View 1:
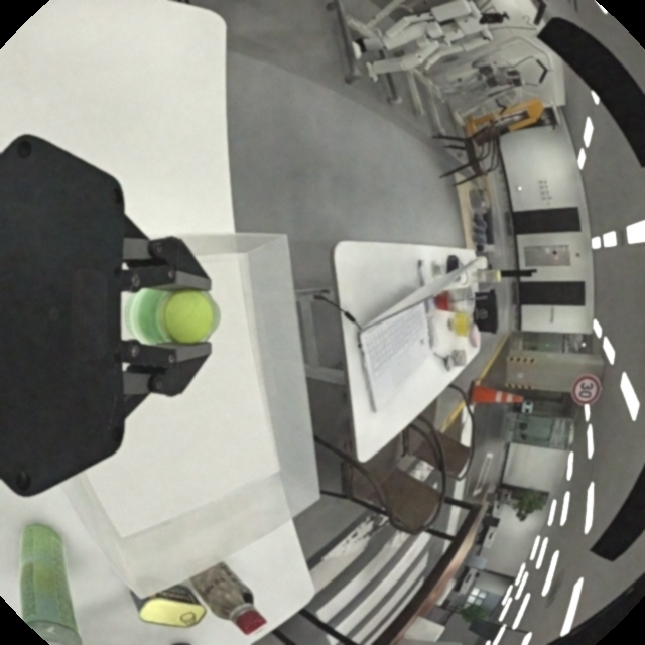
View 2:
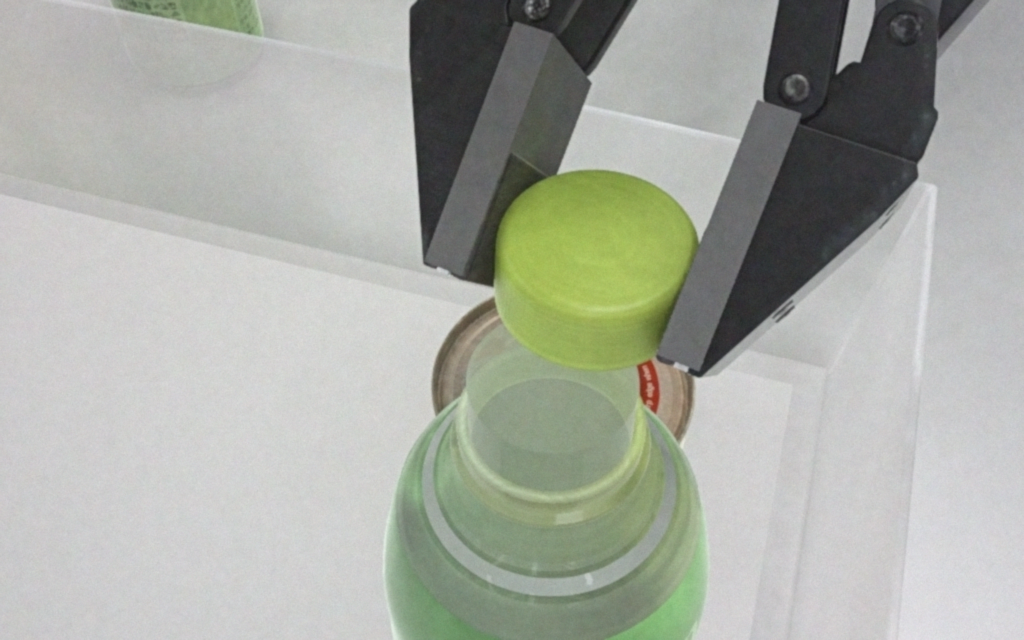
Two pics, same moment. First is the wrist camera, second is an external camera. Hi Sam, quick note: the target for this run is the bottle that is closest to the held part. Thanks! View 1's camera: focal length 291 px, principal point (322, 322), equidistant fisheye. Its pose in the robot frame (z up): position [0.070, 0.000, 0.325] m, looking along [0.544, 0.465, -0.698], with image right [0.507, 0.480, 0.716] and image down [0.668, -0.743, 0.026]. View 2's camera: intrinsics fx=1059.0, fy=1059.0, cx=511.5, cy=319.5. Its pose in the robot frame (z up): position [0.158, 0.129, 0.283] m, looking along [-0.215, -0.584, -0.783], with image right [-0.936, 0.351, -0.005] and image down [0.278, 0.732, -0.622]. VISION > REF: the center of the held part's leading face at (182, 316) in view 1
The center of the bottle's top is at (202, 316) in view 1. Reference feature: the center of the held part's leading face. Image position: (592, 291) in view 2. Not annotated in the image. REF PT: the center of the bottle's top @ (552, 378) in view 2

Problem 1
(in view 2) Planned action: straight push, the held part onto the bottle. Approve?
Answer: No. Shift the held part 5.2 mm left and 13.5 mm towards the camera. Then slide it straight on.
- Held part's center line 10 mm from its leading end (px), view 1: (188, 316)
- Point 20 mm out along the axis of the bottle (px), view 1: (215, 316)
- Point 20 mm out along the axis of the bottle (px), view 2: (555, 291)
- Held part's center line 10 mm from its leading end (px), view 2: (597, 246)
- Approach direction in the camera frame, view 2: [0.00, 0.62, 0.78]
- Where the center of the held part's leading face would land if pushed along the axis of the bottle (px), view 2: (591, 310)
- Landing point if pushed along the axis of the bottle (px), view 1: (180, 316)
